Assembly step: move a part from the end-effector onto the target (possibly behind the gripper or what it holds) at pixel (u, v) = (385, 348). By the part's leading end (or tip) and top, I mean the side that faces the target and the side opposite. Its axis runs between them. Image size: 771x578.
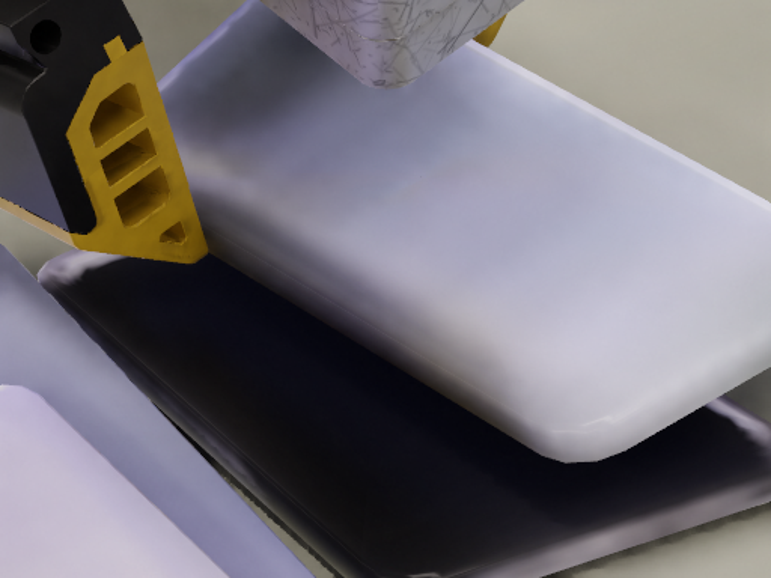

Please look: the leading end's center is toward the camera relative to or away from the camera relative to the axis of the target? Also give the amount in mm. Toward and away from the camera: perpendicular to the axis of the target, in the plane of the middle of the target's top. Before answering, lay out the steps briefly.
Leading end at [423, 216], target at [385, 348]
Gap along the axis ≈ 19.0 mm
Pushed straight on, it lands at [434, 299]
Its miss has a component of 41.1 px away from the camera
Scale that way ≈ 3.01 px/mm
Offset = 41.1 / 3.01 = 13.7 mm
=> 13.7 mm away
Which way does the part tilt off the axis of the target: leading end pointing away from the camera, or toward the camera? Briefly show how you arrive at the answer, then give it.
If it were straight, the part would be seen about 58° from end-on
It's seen about 54° from end-on
Its top leans 58 - 54 = 4° toward the camera, so its leading end points away from the camera
=> Away
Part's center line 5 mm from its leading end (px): [416, 196]
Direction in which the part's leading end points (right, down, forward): [0.28, 0.75, 0.61]
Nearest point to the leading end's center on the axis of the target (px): [372, 264]
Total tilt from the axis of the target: 10°
